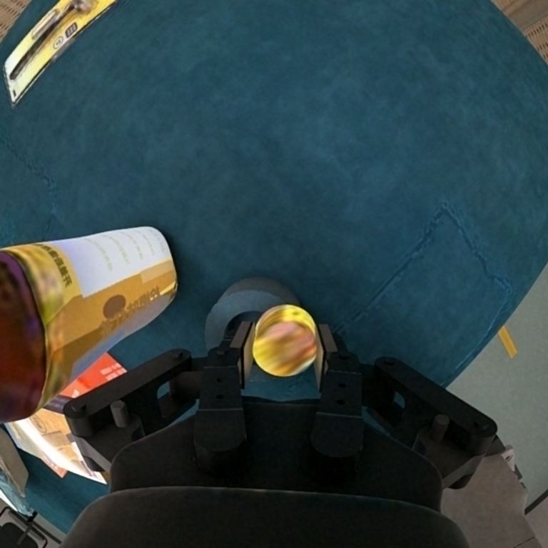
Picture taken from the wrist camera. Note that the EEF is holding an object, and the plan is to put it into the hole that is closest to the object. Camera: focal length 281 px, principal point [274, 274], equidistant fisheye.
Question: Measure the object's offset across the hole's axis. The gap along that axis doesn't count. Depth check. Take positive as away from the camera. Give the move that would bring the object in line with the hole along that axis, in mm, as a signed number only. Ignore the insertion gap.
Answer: +15

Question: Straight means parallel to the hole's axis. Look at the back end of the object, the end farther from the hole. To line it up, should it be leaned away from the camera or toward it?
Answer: Toward it

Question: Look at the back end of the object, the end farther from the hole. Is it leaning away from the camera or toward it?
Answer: Away

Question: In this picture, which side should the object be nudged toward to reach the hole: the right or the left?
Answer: It should be nudged toward the left.

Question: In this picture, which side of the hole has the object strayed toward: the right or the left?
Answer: It has strayed toward the right.

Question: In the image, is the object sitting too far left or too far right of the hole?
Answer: Right
